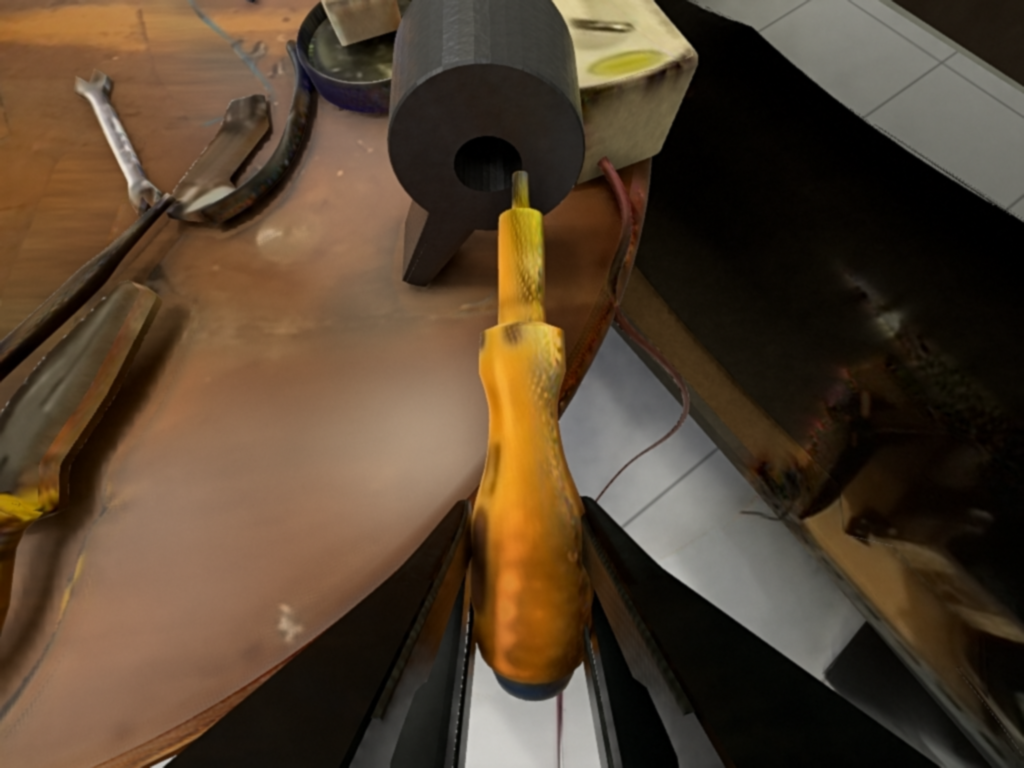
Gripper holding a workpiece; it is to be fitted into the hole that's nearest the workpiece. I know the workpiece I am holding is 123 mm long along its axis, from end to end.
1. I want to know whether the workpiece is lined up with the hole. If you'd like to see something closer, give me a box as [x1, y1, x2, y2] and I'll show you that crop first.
[350, 70, 620, 340]
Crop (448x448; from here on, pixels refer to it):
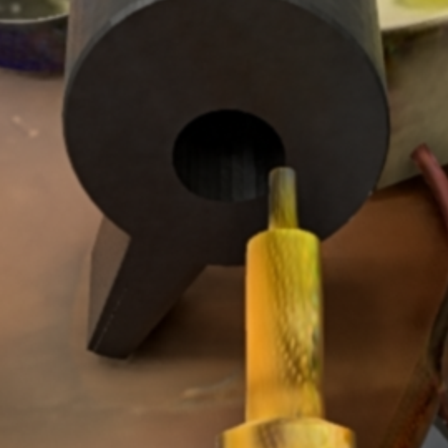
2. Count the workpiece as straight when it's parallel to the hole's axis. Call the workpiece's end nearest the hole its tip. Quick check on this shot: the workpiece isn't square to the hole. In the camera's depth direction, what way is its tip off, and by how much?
Toward the camera, 14°
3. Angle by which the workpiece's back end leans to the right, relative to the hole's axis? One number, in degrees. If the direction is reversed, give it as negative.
-1
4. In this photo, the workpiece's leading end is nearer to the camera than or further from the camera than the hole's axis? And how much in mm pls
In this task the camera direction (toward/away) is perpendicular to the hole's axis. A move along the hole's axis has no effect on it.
Nearer, 1 mm
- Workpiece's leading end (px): [282, 175]
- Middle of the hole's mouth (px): [229, 161]
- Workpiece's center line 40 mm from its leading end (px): [287, 436]
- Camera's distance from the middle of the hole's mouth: 11.0 cm
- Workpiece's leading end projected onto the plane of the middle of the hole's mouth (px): [281, 156]
